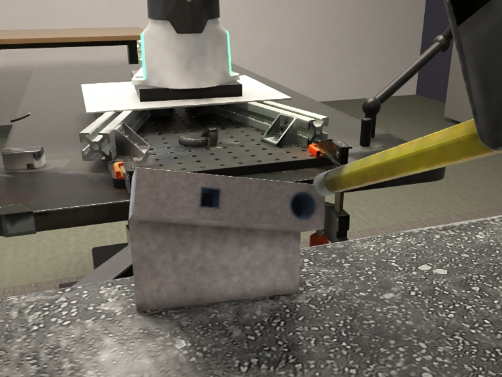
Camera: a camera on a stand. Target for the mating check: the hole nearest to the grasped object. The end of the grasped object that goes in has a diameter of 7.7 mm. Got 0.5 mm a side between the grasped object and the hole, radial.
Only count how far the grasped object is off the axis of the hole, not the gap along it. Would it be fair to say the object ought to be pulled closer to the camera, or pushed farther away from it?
pulled
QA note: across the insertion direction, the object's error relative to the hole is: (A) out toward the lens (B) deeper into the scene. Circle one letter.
B
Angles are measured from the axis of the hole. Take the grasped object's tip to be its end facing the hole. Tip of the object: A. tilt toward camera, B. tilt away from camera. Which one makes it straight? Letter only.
A
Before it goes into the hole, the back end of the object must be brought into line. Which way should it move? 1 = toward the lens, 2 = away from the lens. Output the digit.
2
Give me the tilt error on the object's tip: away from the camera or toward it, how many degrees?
Away from the camera, 2°
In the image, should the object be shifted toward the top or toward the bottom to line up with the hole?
Toward the bottom
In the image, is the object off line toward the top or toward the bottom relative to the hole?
Toward the top
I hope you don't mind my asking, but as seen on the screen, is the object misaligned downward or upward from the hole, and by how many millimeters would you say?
Upward, 5.1 mm
